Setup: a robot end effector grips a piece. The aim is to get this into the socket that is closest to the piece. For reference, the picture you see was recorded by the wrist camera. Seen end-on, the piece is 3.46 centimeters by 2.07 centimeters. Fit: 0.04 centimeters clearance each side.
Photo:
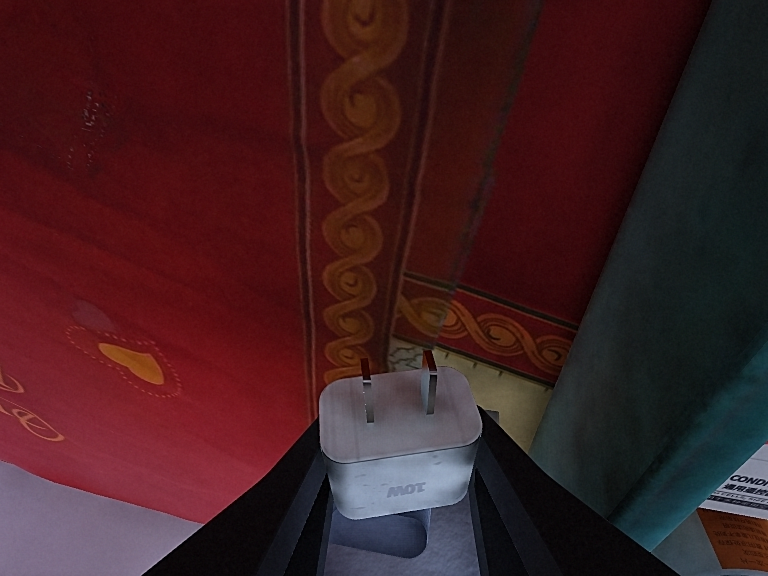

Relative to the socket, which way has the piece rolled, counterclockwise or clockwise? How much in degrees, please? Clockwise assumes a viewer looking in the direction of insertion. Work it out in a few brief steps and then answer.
Across its leading end, its midline runs from (333, 482) to (461, 463)
Matched to the socket, that would run from (336, 462) to (464, 483)
So it's rolled about 18° counterclockwise
Answer: 18 degrees counterclockwise

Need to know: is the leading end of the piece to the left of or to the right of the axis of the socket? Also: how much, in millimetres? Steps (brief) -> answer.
Leading end at (398, 472), socket at (371, 510)
Gap along the axis ≈ 23.4 mm
Pushed straight in, it lands at (398, 510)
Its miss has a component of 26.8 px right
Scale that way ≈ 3.3 px/mm
Offset = 26.8 / 3.3 = 8.1 mm
Answer: 8.1 mm right

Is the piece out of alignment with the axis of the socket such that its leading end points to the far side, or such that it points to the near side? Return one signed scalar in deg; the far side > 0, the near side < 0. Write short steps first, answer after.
If it were straight, the piece would be seen about 26° from end-on
It's seen about 25° from end-on
Its tail end leans 26 - 25 = 1° to the near side, so its leading end points to the far side
Answer: 1

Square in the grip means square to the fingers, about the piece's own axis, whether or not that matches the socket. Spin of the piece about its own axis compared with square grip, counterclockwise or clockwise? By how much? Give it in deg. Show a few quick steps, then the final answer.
Across its leading end, its midline runs from (333, 482) to (461, 463)
Square in the fingers, that would run from (334, 472) to (463, 473)
So it's rolled about 9° counterclockwise
Answer: 9 degrees counterclockwise

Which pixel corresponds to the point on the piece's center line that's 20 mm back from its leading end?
(398, 433)

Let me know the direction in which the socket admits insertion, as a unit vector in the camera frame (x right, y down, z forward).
[0.02, 0.77, 0.64]

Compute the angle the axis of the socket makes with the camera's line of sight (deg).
22

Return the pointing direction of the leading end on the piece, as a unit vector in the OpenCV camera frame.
[0.03, 0.75, 0.66]

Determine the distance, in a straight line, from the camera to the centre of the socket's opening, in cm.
14.2 cm

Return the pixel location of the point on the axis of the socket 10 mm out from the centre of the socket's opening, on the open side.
(370, 495)

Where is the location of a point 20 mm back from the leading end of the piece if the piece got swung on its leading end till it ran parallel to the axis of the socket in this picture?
(399, 432)

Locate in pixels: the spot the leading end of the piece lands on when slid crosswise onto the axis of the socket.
(368, 473)

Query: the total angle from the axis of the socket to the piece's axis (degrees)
1
